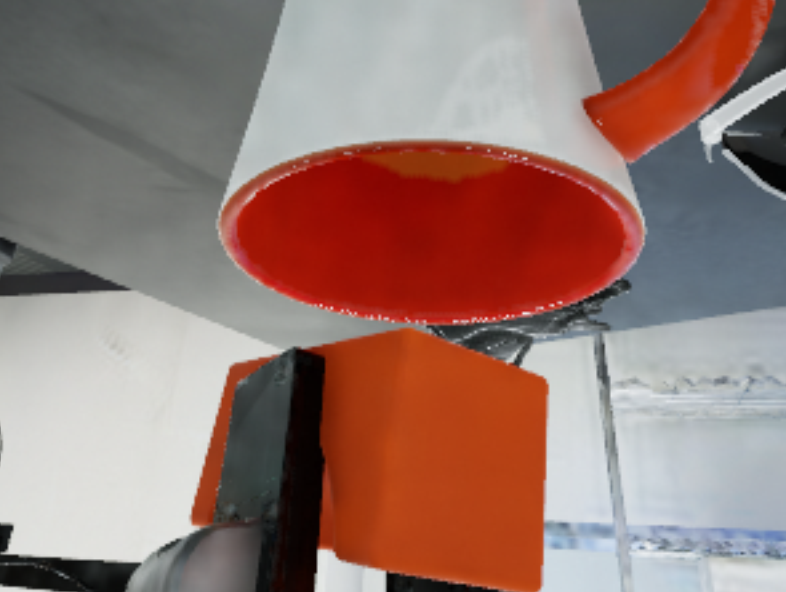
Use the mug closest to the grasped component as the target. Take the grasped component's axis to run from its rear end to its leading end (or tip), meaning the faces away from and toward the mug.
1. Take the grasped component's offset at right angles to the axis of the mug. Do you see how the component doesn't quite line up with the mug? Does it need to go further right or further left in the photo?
It needs to go further right.

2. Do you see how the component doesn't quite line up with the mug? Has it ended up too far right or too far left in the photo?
It's ended up too far left.

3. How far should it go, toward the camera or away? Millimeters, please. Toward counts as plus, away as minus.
-10.2 mm

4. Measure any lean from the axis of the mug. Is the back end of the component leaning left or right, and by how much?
Left, 6°

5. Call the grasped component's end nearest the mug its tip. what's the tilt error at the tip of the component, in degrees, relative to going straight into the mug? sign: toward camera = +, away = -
+3°
